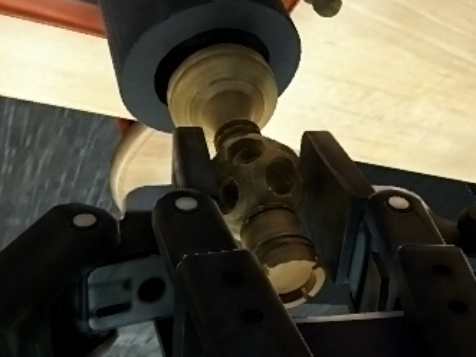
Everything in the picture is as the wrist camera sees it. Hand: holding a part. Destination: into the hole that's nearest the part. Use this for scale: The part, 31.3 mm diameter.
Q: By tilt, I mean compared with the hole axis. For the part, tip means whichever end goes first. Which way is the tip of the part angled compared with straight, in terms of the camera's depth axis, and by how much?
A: Away from the camera, 14.0°
